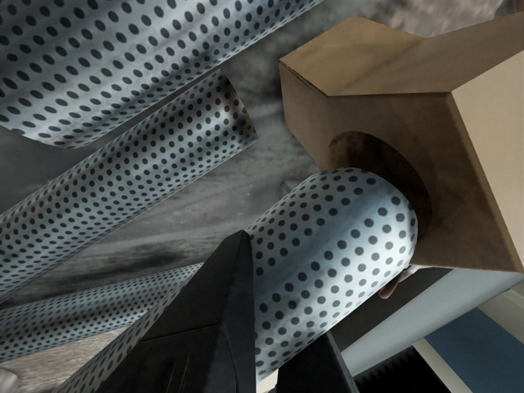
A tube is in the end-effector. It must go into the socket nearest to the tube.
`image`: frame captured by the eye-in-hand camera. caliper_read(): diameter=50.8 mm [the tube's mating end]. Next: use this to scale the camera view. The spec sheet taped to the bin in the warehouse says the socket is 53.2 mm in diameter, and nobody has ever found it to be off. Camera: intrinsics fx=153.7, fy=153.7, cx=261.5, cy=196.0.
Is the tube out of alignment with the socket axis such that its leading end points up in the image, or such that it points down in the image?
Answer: Up
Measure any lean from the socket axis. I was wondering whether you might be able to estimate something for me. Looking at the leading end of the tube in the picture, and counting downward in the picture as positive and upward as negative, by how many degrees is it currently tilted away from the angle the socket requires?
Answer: -10°
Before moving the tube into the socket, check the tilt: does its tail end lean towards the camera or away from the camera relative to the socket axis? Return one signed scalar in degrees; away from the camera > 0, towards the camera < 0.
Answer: 5
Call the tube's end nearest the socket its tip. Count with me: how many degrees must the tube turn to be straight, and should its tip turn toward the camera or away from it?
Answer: 5 degrees, away from the camera.
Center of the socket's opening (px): (364, 185)
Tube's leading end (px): (365, 202)
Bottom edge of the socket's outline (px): (406, 238)
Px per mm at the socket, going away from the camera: 1.2
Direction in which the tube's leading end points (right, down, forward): [0.76, -0.65, -0.05]
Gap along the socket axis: 4.9 mm
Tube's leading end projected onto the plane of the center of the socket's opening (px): (374, 197)
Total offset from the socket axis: 6.7 mm
